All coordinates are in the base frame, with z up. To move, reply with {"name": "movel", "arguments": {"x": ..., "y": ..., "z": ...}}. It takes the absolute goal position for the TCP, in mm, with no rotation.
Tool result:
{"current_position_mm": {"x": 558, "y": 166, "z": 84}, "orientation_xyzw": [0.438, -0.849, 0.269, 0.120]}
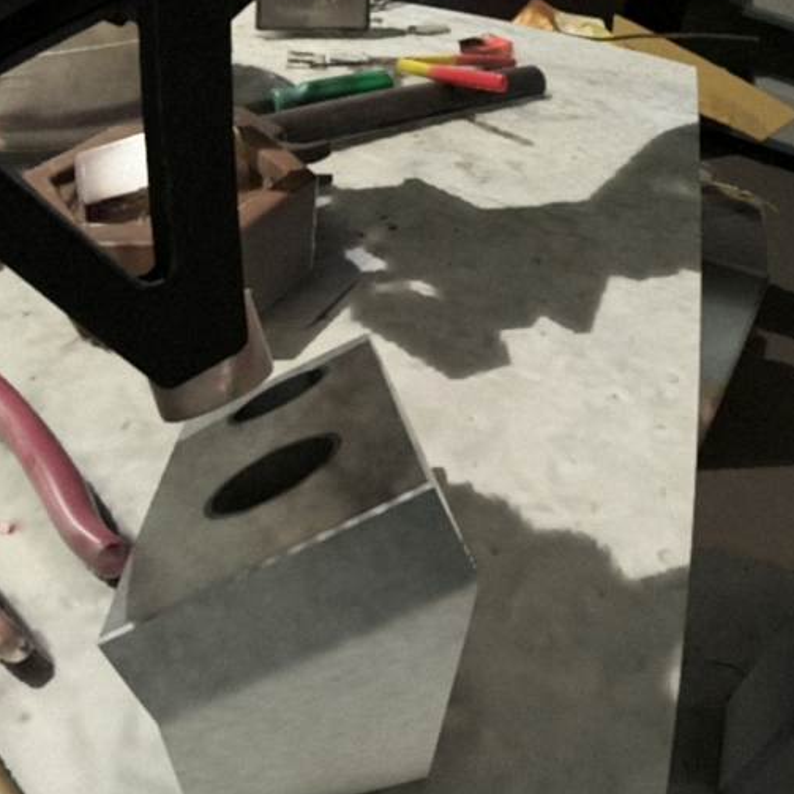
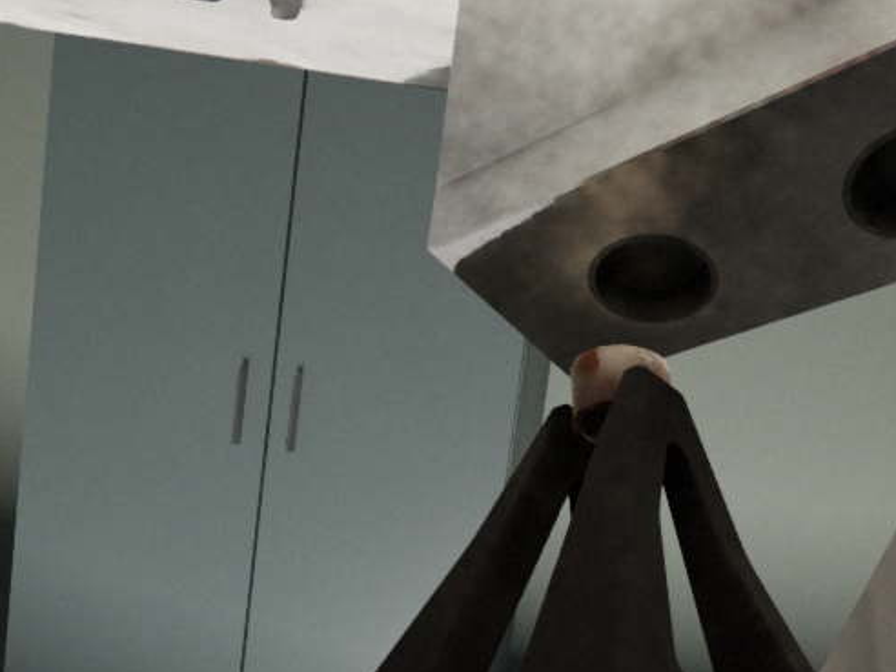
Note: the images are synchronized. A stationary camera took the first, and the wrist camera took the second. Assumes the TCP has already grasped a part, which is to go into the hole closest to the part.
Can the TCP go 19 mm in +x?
{"name": "movel", "arguments": {"x": 577, "y": 166, "z": 84}}
